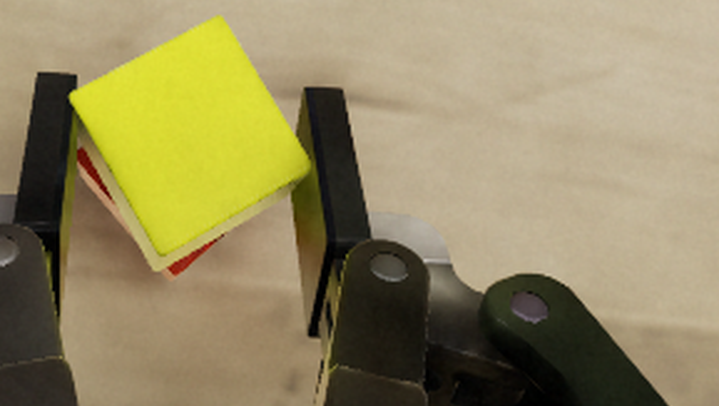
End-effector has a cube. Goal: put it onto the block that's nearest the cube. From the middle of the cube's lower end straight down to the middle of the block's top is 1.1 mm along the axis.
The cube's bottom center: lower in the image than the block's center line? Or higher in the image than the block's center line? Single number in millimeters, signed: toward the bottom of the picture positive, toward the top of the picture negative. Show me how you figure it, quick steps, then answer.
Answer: Bottom at [182, 164], block at [183, 164]
Gap along the axis ≈ 1.1 mm
Pushed straight on, it lands at [181, 165]
Its miss has a component of 1.0 px toward the bottom of the picture
Scale that way ≈ 5.3 px/mm
Offset = 1.0 / 5.3 = 0.2 mm
Answer: 0.2
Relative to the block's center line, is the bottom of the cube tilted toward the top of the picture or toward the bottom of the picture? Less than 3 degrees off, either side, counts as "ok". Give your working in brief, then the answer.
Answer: Bottom at [182, 164]
20 mm back along its center line: [188, 142]
If it were straight, that would be at [187, 147]
The difference has a component of 4.9 px toward the top of the picture
At about 5.9 px/mm, that's 4.9 / 5.9 = 0.8 mm
Its top leans asin(0.8 / 20) = 2° that way, so its bottom points toward the bottom of the picture
Answer: ok
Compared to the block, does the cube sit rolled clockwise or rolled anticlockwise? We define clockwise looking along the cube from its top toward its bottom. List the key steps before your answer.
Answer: Across its bottom, its midline runs from [142, 96] to [222, 234]
Matched to the block, that would run from [130, 104] to [234, 226]
So it's rolled about 10° clockwise
Answer: clockwise
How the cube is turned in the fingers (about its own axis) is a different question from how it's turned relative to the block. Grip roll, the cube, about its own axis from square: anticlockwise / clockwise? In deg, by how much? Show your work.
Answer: Across its bottom, its midline runs from [142, 96] to [222, 234]
Square in the fingers, that would run from [185, 86] to [178, 245]
So it's rolled about 32° anticlockwise
Answer: anticlockwise, 32 degrees
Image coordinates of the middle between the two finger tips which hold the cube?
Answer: [187, 120]
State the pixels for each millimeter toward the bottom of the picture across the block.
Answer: 5.3
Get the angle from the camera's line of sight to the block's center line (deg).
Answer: 9 degrees
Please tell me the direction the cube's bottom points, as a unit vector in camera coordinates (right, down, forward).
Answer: [-0.10, 0.26, 0.96]
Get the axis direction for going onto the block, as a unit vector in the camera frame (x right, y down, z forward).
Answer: [-0.10, 0.21, 0.97]
